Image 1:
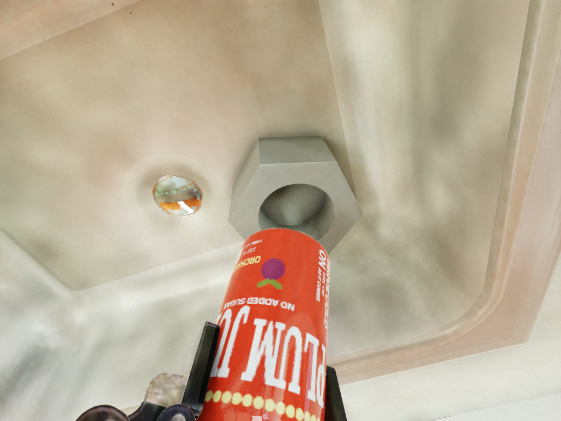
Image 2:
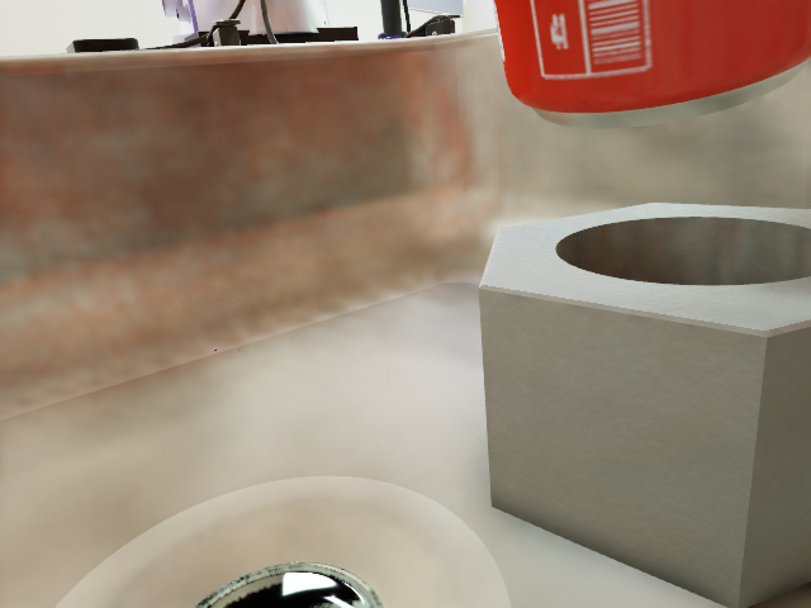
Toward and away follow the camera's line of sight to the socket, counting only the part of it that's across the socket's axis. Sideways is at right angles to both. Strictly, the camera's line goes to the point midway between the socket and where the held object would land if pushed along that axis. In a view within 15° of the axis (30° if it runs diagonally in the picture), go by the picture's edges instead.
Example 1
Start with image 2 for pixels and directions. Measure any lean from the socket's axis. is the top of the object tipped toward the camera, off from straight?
yes
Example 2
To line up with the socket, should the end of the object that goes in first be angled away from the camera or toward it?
toward
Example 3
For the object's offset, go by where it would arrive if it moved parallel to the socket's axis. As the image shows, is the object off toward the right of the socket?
No
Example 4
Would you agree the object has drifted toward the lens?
Yes
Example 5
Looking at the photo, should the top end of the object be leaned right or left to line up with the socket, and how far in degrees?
Right, 4°
